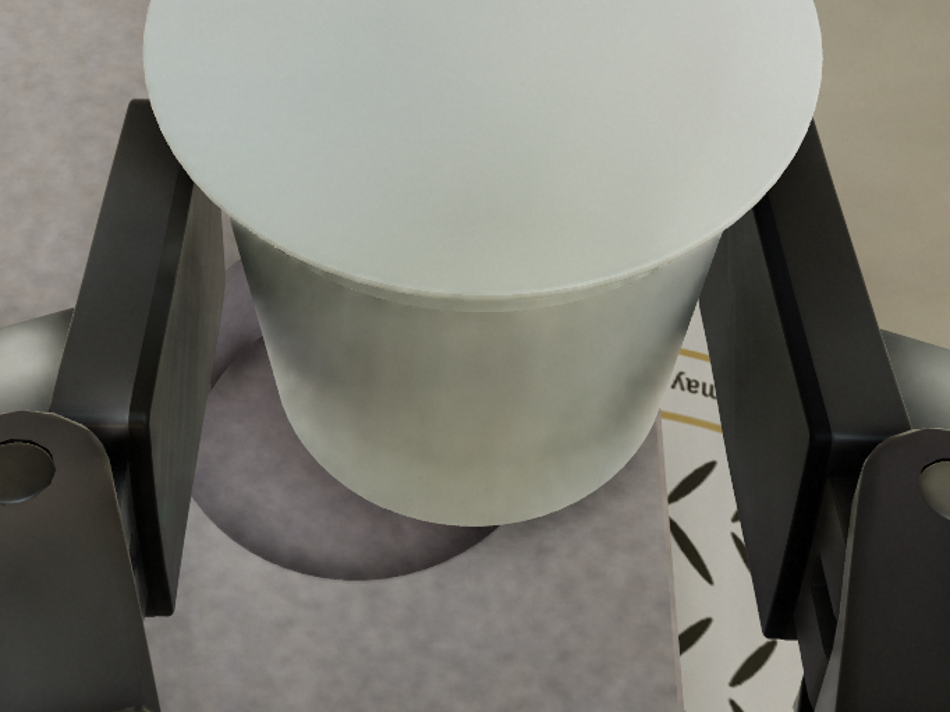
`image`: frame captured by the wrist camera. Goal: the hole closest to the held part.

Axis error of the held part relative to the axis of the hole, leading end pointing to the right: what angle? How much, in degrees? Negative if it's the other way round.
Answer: -1
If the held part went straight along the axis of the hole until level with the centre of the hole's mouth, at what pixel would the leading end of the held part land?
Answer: (468,417)
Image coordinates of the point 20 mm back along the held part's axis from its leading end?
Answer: (473,222)
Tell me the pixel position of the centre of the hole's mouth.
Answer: (360,387)
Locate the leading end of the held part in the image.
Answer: (469,351)
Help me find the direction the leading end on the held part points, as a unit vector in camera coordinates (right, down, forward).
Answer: [0.03, 0.64, 0.77]
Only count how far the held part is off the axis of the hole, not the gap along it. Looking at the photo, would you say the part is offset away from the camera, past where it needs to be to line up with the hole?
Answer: No
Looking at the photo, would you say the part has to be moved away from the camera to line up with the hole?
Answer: Yes
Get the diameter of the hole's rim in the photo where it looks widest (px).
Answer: 395
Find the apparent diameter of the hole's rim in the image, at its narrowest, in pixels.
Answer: 359
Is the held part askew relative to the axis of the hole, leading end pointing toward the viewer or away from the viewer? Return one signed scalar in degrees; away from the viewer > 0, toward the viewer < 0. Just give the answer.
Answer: -7
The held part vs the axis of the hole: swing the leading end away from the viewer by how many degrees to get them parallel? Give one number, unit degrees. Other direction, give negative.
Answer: 7
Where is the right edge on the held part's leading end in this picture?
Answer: (664,343)
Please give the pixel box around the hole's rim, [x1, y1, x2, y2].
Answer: [163, 218, 558, 580]
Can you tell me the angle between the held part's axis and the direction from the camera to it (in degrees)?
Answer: 34
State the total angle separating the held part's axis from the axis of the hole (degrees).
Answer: 7
